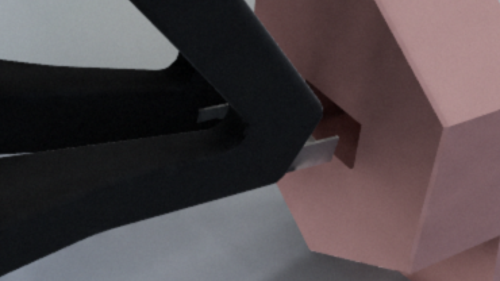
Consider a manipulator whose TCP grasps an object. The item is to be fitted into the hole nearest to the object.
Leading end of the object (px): [315, 125]
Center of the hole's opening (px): [328, 124]
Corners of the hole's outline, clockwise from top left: [305, 78], [361, 124], [352, 171], [299, 124]
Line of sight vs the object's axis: 59.0°
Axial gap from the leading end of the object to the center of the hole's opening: 2 mm
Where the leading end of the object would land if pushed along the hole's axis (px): [327, 121]
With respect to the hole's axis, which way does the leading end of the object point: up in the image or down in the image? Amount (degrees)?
Down, 3.3°
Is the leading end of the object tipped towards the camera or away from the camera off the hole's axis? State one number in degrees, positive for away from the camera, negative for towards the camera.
-2.0
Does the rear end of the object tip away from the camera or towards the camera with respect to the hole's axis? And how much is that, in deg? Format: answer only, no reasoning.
Away, 2.0°
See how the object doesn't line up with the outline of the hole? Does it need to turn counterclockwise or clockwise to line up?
counterclockwise
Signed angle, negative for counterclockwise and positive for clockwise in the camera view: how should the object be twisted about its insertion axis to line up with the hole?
-11.3°
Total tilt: 3.9°
